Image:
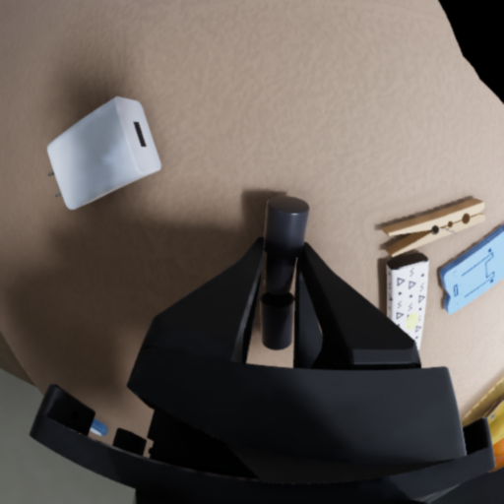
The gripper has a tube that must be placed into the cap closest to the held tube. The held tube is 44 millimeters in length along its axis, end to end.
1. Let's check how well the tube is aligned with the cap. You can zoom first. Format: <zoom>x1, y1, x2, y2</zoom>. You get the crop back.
<zoom>190, 180, 360, 350</zoom>
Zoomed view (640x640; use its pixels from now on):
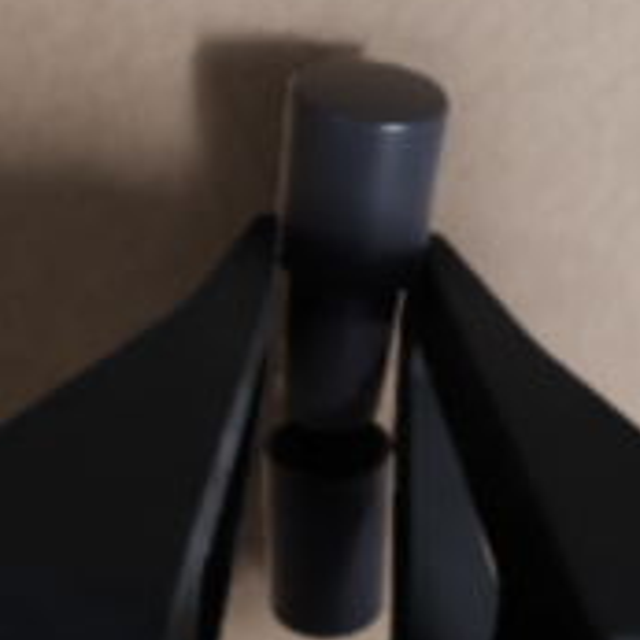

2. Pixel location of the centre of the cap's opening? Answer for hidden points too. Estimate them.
(327, 442)

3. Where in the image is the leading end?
(329, 397)

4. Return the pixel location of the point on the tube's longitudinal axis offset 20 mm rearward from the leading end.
(347, 270)

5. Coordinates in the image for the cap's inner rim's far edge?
(327, 412)

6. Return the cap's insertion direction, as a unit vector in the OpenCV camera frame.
[0.05, 0.92, 0.40]

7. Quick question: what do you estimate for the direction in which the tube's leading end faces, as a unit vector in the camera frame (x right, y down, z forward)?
[-0.05, 0.83, 0.56]

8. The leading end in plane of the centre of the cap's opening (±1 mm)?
No

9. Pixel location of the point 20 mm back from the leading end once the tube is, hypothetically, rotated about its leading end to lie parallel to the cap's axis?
(328, 256)

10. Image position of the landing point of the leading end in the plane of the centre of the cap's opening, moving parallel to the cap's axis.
(329, 443)

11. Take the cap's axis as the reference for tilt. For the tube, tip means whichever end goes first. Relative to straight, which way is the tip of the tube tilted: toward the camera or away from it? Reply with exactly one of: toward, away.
away

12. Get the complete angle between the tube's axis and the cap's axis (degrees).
11.8
